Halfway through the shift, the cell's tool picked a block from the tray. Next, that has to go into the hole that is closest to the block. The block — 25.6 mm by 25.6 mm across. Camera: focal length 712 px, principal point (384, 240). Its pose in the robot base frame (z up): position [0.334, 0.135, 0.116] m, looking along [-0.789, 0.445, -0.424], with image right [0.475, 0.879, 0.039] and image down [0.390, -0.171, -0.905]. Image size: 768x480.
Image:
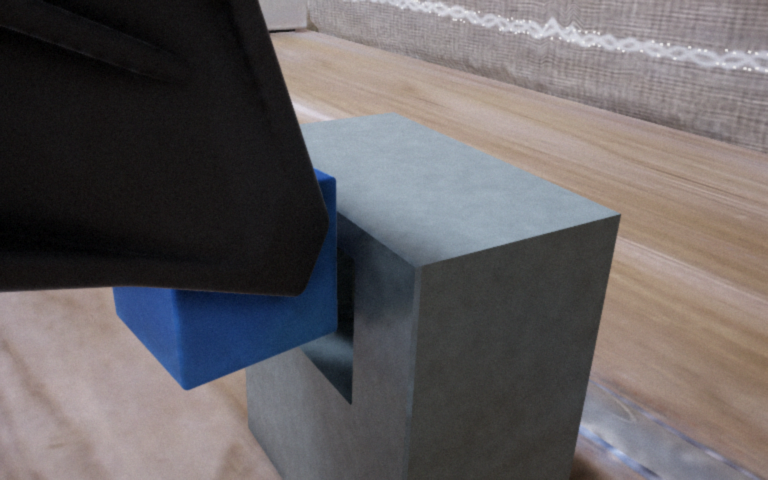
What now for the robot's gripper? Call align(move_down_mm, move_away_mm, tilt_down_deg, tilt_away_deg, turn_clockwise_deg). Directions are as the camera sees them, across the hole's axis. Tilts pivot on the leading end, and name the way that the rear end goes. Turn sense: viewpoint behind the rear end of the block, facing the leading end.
align(12.1, 7.3, -4, 6, 1)

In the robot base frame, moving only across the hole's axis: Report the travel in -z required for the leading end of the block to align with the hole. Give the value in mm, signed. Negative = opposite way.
14.1

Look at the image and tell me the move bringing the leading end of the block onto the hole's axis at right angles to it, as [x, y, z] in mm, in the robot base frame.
[-0.3, 0.0, -14.1]

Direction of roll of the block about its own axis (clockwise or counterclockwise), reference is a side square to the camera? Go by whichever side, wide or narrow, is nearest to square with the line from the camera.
clockwise

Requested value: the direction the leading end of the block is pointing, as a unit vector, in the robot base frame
[-0.19, 0.98, 0.01]

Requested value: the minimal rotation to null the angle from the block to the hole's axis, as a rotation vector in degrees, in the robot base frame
[-1, 0, -7]
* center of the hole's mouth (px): (314, 299)
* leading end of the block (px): (292, 230)
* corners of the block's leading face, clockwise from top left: (247, 134), (338, 177), (339, 332), (256, 271)
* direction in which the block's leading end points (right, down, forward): [0.78, -0.25, 0.58]
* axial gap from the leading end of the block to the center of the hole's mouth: 4.1 mm
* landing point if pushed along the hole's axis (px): (315, 225)
